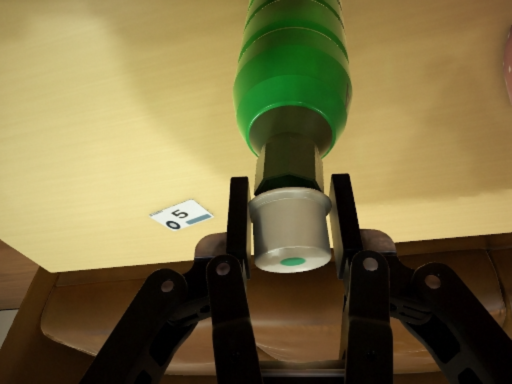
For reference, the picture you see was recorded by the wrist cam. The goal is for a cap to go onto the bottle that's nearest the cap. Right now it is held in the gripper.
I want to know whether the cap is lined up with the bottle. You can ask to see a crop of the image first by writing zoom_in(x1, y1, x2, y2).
zoom_in(200, 130, 340, 270)
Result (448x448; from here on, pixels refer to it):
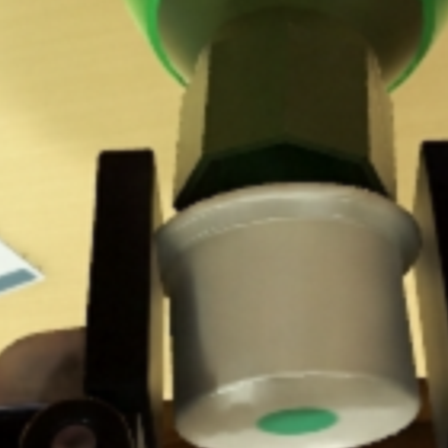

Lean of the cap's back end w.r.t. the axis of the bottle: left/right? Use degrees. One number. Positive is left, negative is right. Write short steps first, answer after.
Leading end at [281, 248]
20 mm back along its center line: [295, 394]
If it were straight, that would be at [277, 382]
The difference has a component of 18.3 px right
At about 8.29 px/mm, that's 18.3 / 8.29 = 2.2 mm
Its back end leans asin(2.2 / 20) = 6° that way, so its leading end points left
Answer: -6

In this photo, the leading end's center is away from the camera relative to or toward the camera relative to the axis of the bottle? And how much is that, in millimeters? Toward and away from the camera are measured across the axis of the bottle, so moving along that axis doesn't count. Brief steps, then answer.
Leading end at [281, 248], bottle at [282, 209]
Gap along the axis ≈ 4.6 mm
Pushed straight on, it lands at [282, 219]
Its miss has a component of 10.2 px away from the camera
Scale that way ≈ 4.66 px/mm
Offset = 10.2 / 4.66 = 2.2 mm
Answer: away, 2.2 mm

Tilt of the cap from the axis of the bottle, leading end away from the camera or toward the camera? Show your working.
If it were straight, the cap would be seen about 54° from end-on
It's seen about 64° from end-on
Its back end leans 64 - 54 = 10° away from the camera, so its leading end points toward the camera
Answer: toward
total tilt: 12 degrees
